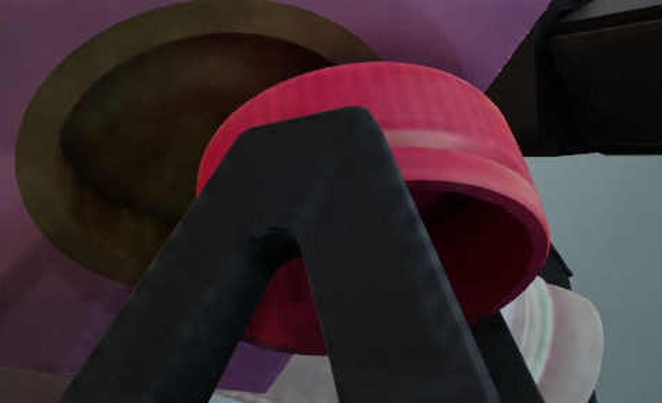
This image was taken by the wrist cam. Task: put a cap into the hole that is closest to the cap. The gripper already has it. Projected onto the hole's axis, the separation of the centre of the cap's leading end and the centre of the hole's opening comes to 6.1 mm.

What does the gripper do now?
Tilt the cap's rear end 7° to the right and 10° toward the viewer, pivoting on its leading end. Move the cap 17.0 mm to the left. Then slide it straight in.
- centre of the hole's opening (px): (220, 167)
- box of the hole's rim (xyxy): [54, 33, 374, 273]
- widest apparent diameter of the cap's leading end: 308 px
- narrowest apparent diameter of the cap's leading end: 183 px
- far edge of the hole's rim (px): (255, 265)
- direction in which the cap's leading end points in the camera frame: [-0.12, -0.82, 0.55]
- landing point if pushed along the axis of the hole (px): (342, 132)
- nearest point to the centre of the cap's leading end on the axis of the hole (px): (226, 199)
